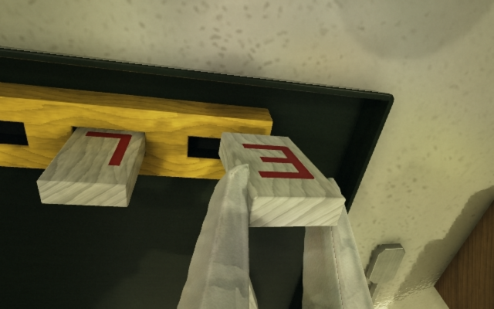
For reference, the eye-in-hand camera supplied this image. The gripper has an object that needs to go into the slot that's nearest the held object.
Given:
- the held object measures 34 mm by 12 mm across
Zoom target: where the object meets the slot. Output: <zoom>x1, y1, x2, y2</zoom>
<zoom>150, 50, 380, 280</zoom>
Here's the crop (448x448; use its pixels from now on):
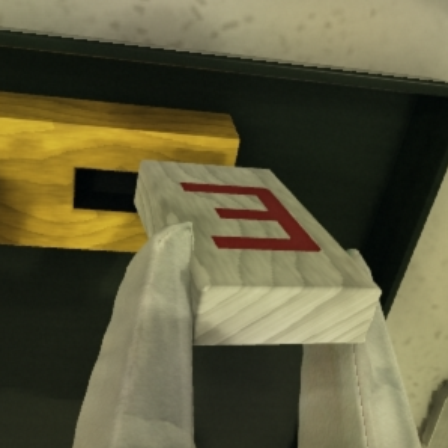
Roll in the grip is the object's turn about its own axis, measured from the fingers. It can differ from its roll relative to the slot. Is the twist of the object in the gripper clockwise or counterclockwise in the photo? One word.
counterclockwise
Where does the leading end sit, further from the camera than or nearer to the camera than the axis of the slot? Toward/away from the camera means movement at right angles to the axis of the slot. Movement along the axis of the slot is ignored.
nearer
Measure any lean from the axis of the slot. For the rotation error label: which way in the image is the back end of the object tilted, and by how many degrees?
Right, 9°
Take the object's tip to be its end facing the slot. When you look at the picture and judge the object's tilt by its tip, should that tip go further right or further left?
The tip should go further right.
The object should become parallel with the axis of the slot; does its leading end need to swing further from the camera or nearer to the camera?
nearer
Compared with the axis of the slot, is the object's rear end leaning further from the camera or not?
no
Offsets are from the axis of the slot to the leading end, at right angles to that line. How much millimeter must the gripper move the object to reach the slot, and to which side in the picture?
17 mm to the left
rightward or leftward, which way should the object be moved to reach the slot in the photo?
leftward
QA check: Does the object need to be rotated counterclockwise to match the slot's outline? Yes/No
Yes
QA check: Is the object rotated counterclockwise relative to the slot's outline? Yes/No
No
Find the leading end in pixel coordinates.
[203, 185]
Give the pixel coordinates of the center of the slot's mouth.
[137, 195]
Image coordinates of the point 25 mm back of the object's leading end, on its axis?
[234, 233]
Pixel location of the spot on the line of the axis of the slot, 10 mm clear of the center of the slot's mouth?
[139, 214]
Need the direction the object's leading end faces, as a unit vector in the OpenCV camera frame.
[-0.25, -0.43, 0.87]
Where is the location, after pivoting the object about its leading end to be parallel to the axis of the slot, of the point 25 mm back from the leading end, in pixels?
[217, 243]
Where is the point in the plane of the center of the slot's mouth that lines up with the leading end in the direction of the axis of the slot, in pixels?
[194, 151]
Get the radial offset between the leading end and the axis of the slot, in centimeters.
2.1
